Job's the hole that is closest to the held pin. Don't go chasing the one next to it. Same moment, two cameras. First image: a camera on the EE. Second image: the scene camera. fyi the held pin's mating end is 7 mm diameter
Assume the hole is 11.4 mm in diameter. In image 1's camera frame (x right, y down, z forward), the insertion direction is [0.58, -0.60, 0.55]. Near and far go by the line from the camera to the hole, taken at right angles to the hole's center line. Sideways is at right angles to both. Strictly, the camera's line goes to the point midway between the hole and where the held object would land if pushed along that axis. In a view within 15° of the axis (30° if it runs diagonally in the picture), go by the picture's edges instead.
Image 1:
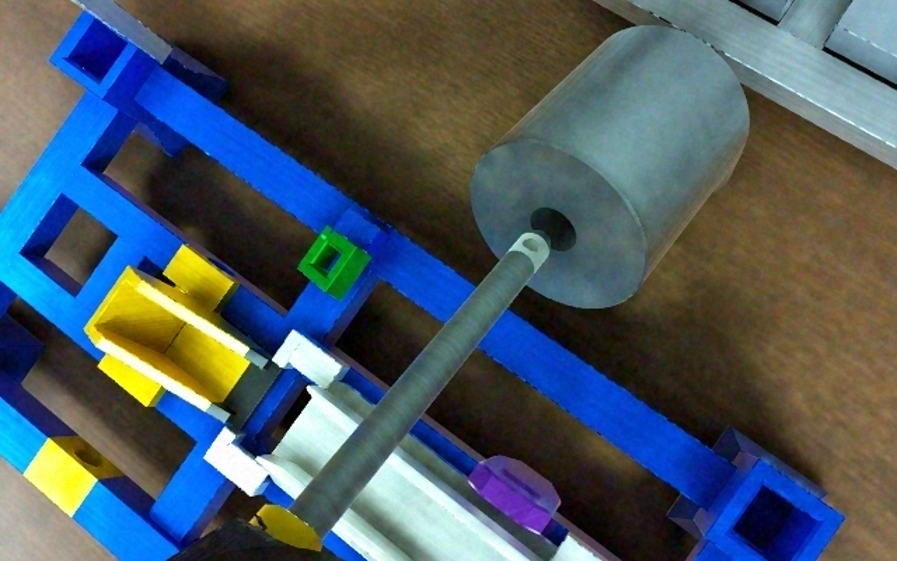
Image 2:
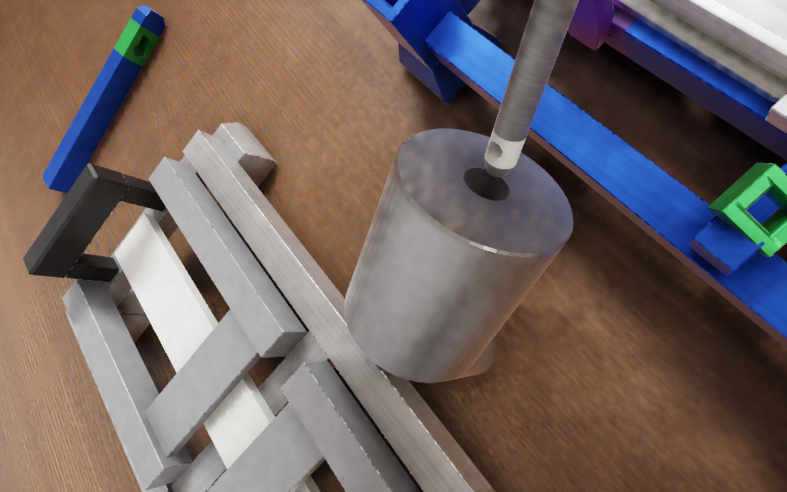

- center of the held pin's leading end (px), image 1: (540, 238)
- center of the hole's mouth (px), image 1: (553, 229)
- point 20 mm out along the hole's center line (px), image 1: (501, 286)
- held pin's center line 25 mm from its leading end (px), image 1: (485, 305)
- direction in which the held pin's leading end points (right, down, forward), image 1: [0.49, -0.54, 0.68]
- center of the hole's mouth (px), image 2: (486, 183)
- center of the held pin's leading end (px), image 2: (496, 171)
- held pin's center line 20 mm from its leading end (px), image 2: (524, 90)
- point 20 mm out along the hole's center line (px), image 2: (527, 107)
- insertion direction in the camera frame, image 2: [-0.28, 0.68, 0.68]
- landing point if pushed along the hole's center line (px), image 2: (488, 185)
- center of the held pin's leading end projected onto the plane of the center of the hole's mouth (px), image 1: (550, 227)

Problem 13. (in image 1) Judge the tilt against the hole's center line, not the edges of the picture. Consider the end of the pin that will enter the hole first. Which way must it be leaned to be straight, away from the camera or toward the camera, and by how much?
Toward the camera, 9°

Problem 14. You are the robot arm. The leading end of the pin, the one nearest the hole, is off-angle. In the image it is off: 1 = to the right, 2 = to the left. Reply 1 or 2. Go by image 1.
2

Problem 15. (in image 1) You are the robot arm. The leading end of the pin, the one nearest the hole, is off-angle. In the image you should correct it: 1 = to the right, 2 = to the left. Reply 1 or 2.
1

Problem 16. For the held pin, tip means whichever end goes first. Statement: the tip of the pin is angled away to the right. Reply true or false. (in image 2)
true

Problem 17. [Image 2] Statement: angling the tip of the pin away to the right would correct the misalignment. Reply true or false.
false
